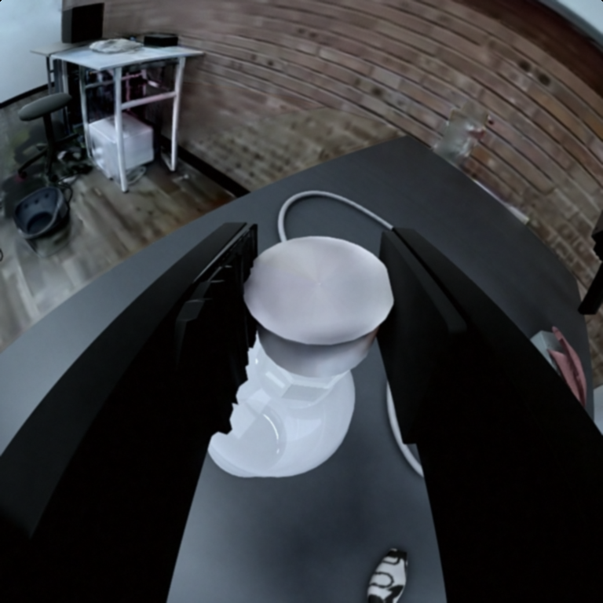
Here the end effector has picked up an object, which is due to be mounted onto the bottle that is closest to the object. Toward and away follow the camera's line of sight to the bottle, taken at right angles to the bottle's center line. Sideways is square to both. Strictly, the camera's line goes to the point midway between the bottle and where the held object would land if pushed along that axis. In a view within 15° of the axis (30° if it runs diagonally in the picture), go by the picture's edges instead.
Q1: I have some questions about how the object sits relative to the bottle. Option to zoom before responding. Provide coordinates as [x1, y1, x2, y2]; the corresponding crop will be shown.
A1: [230, 210, 430, 410]
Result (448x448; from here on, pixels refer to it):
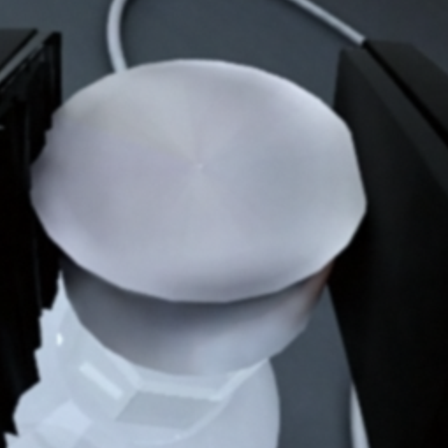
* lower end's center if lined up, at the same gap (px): (197,281)
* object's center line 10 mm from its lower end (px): (196,202)
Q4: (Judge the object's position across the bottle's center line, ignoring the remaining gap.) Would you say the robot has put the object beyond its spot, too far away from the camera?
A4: Yes
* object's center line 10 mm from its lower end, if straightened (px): (222,213)
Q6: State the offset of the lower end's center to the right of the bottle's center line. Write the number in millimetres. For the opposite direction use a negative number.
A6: -1.8
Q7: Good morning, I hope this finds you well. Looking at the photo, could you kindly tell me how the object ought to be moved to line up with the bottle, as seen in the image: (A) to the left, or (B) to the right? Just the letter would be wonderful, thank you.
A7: B
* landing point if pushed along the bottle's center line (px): (179,280)
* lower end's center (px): (193,259)
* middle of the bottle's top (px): (183,302)
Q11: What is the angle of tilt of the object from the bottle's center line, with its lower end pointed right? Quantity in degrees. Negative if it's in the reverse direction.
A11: 17
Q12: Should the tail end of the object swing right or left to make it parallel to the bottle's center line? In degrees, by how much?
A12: 17 degrees right
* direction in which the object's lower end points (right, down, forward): [0.00, 0.67, 0.74]
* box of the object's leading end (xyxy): [61, 166, 324, 376]
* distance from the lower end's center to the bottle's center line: 3.1 mm
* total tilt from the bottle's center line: 17 degrees
